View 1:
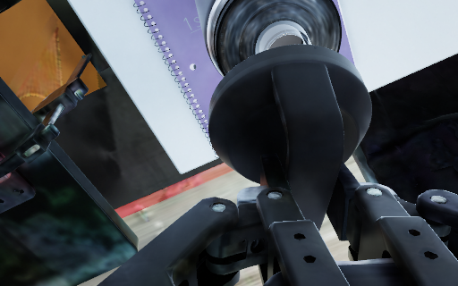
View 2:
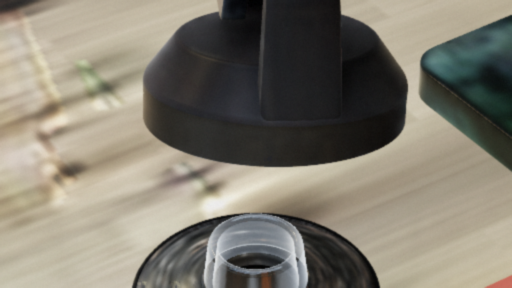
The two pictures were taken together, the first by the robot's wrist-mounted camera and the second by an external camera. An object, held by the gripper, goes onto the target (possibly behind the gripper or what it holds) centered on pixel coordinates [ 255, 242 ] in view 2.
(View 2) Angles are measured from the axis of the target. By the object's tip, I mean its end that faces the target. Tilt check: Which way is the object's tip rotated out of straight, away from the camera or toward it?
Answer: The tip is rotated 15° toward the camera.

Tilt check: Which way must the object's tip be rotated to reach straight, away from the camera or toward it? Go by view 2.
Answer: The tip must be rotated 15° away from the camera.

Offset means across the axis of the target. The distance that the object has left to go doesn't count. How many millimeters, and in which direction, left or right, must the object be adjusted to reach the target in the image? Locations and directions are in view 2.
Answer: 6 mm, left

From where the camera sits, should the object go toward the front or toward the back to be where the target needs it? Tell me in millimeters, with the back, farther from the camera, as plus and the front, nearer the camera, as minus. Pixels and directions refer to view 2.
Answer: -18 mm

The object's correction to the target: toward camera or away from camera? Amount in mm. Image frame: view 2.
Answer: Toward camera, 18 mm.
